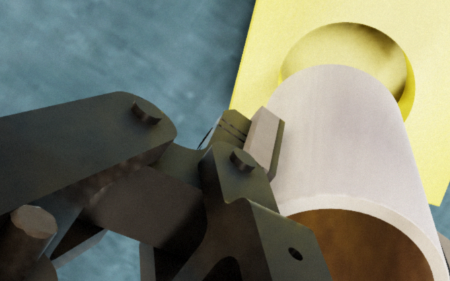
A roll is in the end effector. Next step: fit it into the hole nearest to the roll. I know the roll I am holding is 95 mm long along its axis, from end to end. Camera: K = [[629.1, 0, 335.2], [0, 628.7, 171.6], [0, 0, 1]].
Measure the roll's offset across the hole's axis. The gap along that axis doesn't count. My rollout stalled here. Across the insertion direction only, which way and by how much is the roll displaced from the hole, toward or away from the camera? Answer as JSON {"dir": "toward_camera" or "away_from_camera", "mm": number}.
{"dir": "away_from_camera", "mm": 5.3}
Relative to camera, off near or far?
Far
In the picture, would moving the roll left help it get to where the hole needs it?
No
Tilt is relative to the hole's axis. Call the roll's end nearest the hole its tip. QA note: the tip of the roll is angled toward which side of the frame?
Right
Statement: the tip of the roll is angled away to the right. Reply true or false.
true
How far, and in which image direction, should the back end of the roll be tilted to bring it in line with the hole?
2° to the right
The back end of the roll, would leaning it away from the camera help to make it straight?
No
